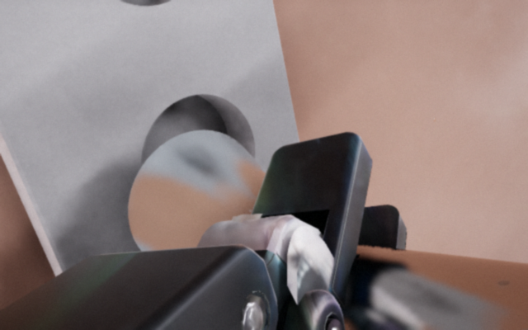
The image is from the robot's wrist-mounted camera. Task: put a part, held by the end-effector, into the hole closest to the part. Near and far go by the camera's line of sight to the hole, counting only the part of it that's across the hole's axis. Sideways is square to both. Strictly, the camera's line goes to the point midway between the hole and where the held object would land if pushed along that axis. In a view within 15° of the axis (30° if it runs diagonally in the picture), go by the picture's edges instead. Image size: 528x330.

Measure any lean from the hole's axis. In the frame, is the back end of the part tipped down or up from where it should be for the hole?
down

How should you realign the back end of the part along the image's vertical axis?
Tilt it up

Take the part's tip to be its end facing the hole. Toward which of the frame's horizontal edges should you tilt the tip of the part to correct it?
Toward the bottom edge

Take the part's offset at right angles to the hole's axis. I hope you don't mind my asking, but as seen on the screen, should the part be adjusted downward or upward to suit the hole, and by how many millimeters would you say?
Upward, 13.2 mm

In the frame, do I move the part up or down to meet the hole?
up

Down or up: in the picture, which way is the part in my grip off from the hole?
down

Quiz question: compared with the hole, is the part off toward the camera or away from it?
Toward it

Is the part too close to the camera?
Yes.
